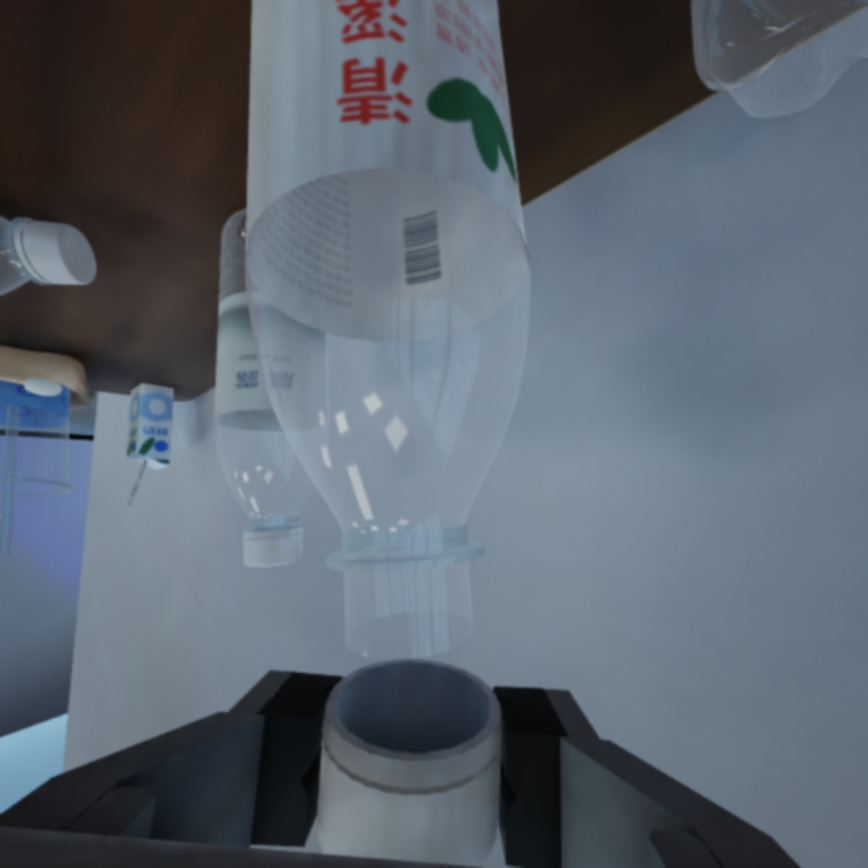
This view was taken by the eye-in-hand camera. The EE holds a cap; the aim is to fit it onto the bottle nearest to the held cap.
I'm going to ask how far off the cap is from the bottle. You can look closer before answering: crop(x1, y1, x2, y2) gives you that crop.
crop(240, 470, 600, 830)
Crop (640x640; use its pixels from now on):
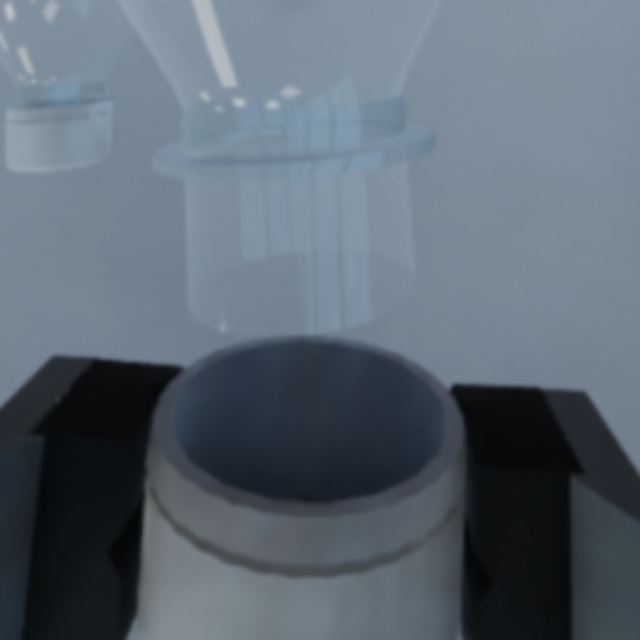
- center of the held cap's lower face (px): [310, 405]
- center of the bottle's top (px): [297, 155]
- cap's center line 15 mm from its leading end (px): [301, 574]
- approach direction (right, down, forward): [-0.07, -0.98, 0.17]
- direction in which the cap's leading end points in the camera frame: [0.05, -0.99, 0.16]
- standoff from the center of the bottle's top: 23.0 mm
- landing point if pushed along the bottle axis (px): [298, 167]
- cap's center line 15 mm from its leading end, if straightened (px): [319, 575]
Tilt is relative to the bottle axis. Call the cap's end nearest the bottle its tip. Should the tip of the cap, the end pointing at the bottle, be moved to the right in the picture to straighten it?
No
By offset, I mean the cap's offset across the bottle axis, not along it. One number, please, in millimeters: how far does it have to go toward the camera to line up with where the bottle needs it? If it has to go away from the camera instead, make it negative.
-7.9 mm
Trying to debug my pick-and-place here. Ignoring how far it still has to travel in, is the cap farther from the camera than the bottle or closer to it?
Closer
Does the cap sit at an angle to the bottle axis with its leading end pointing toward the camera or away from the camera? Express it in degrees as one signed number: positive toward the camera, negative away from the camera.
1.2
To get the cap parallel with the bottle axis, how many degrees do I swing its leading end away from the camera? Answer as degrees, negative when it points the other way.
1.2
